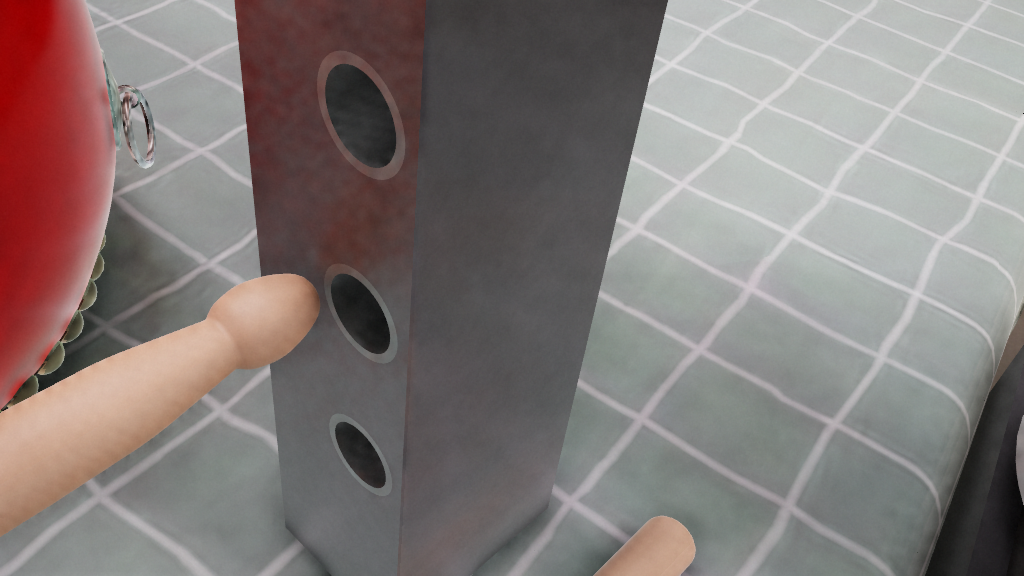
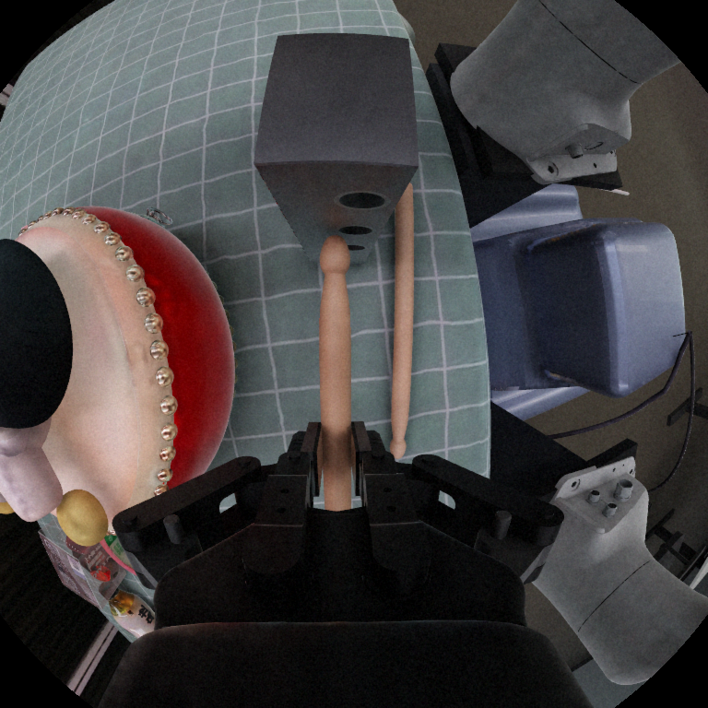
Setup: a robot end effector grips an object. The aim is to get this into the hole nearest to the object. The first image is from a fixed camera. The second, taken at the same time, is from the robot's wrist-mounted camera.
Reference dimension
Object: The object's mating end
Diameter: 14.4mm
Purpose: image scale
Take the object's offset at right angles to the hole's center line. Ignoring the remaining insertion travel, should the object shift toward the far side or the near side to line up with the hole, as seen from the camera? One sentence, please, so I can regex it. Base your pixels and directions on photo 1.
It should shift toward the near side.
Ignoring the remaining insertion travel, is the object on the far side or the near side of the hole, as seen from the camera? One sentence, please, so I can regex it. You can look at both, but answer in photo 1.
It is on the far side.
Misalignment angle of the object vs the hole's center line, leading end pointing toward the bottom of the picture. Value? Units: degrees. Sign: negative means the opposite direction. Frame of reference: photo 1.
-1.2
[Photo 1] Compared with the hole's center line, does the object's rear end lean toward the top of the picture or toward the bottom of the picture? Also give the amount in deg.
Down, 1.2 degrees
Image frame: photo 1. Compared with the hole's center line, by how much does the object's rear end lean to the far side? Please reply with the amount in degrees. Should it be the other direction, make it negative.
-0.2
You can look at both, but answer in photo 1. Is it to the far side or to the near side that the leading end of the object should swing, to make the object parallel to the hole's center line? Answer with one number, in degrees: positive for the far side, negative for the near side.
-0.2
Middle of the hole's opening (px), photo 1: [359, 314]
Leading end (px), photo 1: [311, 291]
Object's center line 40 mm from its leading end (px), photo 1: [102, 413]
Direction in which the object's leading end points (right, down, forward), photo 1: [0.67, -0.46, 0.58]
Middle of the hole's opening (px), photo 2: [355, 230]
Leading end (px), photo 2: [335, 235]
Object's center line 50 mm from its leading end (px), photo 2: [335, 341]
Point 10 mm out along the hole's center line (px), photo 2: [355, 250]
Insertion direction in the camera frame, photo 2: [0.02, -0.99, -0.14]
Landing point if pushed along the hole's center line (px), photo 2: [335, 229]
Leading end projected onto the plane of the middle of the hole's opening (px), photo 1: [325, 283]
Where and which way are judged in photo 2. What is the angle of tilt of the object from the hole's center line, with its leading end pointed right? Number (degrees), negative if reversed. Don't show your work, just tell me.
-1.0
